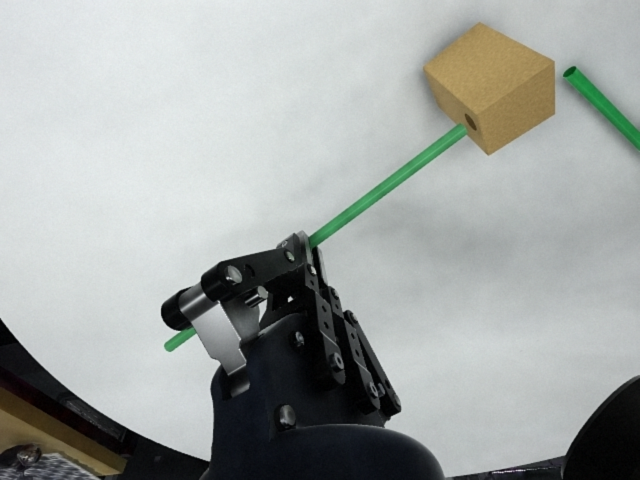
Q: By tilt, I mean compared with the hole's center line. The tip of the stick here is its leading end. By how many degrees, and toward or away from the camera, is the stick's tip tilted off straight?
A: 10 degrees, away from the camera.

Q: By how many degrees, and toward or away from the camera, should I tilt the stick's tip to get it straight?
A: 10 degrees, toward the camera.

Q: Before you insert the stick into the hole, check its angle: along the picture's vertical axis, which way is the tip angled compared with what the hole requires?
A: Up
